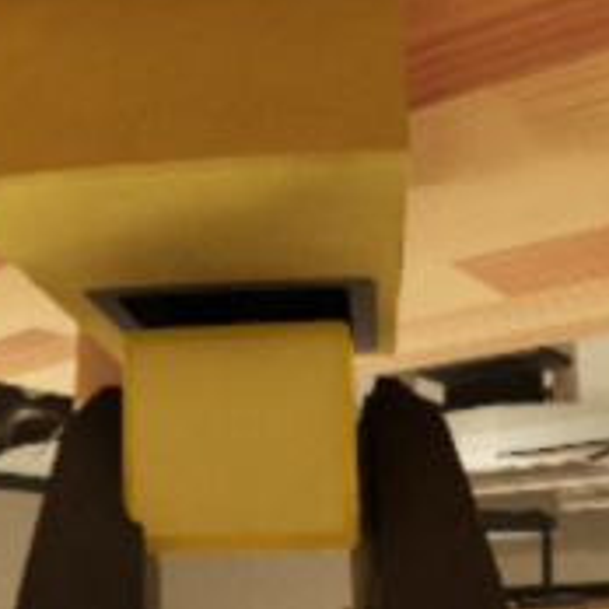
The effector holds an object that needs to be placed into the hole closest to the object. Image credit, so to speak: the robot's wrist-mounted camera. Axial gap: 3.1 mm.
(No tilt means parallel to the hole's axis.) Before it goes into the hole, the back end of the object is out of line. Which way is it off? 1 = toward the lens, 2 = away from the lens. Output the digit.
2
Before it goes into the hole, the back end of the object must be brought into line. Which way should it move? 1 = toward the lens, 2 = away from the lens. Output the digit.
1
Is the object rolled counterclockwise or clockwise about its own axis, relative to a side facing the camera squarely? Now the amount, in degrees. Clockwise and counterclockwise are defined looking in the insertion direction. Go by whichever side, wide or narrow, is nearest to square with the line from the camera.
Counterclockwise, 8°
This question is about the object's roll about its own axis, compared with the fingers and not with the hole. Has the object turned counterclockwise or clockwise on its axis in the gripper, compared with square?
Counterclockwise
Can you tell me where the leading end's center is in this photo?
(248, 343)
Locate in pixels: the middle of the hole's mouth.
(245, 323)
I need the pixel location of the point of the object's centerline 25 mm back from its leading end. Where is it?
(252, 519)
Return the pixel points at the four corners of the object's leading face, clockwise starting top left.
(121, 327), (349, 316), (355, 358), (170, 365)
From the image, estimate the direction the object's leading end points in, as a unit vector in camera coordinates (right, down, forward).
[-0.03, -0.99, 0.13]
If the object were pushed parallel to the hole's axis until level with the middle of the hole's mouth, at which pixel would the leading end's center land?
(249, 323)
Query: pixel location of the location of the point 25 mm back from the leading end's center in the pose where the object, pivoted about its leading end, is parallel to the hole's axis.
(249, 518)
